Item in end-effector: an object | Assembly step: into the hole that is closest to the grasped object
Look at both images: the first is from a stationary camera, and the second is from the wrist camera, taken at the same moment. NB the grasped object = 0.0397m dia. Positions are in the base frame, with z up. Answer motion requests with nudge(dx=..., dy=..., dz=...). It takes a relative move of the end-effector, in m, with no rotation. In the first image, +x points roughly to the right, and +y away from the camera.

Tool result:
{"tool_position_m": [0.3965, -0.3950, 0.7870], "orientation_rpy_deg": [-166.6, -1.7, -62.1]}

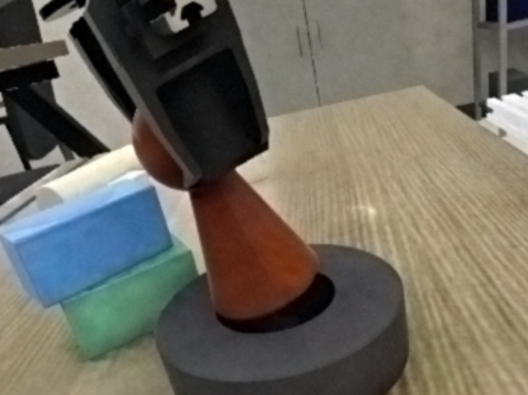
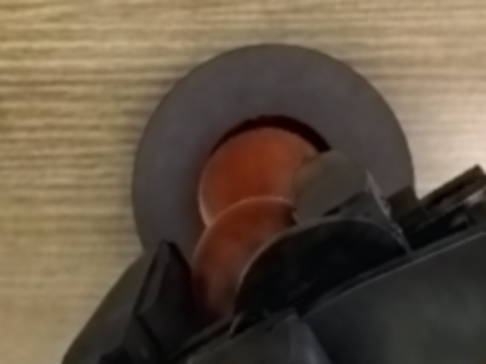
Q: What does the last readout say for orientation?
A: [-166.6, -1.7, -62.1]
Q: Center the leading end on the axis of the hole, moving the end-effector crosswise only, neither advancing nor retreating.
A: nudge(dx=0.0018, dy=-0.0010, dz=0.0000)
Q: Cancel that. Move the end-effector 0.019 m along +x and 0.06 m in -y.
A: nudge(dx=0.0190, dy=-0.0600, dz=0.0000)
